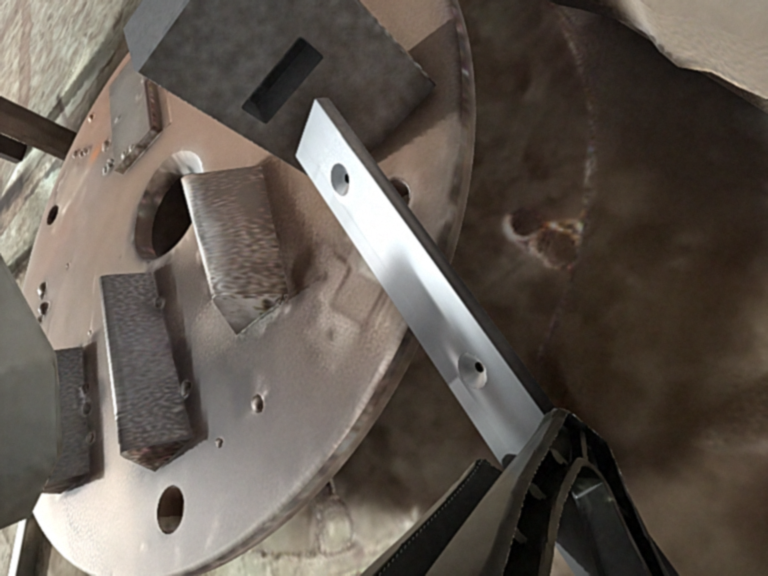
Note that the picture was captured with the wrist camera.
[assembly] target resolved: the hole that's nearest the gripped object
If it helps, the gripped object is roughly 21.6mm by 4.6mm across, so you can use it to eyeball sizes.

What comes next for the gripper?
Swing the gripped object's tail end 4 deg left and 14 deg toward the camera, pivoting on its leading end. Turn it 30 deg clockwise, as seen from its tail end. Move the gripped object 9.1 mm toward the camera. Then guide it straight in.

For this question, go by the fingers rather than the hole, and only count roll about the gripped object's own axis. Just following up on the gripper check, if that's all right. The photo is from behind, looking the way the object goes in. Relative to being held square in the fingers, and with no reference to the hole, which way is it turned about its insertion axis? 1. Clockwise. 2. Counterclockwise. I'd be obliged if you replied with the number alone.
2

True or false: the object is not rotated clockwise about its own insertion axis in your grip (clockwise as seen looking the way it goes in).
True
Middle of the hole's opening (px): (282, 82)
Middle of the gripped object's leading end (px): (310, 127)
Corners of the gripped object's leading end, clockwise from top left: (314, 97), (328, 96), (307, 154), (294, 155)
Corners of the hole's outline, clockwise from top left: (300, 35), (324, 56), (266, 124), (240, 107)
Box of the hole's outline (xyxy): [240, 35, 324, 124]
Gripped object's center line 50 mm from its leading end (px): (401, 258)
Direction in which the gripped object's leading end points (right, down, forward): [-0.52, -0.78, 0.34]
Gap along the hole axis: 12.4 mm
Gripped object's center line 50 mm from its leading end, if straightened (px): (377, 243)
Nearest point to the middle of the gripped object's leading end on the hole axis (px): (295, 105)
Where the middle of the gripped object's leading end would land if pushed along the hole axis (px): (297, 104)
